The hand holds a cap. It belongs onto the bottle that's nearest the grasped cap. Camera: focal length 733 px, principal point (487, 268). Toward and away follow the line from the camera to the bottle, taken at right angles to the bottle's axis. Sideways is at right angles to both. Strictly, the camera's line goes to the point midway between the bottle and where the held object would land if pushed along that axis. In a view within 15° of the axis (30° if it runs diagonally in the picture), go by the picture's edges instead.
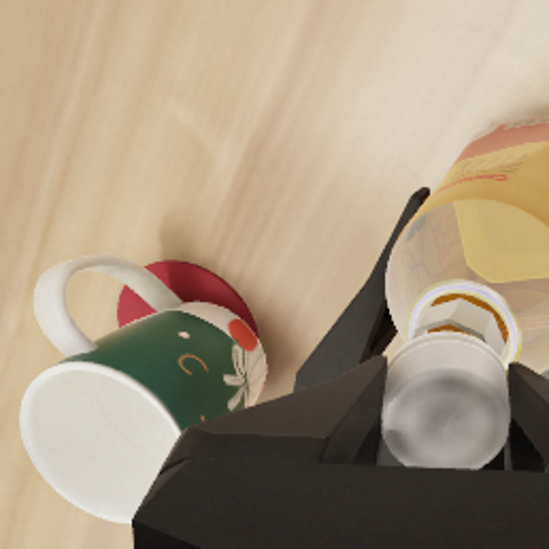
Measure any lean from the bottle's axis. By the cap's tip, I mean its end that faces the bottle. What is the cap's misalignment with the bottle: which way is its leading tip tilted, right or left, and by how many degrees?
Left, 13.2 degrees

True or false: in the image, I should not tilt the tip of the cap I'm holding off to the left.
True

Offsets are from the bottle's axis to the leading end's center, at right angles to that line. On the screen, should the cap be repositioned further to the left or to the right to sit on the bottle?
It should be repositioned further to the left.

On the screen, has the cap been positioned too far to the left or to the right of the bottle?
It has been positioned too far to the right.

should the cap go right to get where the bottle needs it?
no

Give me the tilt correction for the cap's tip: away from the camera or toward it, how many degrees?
Toward the camera, 6.6°
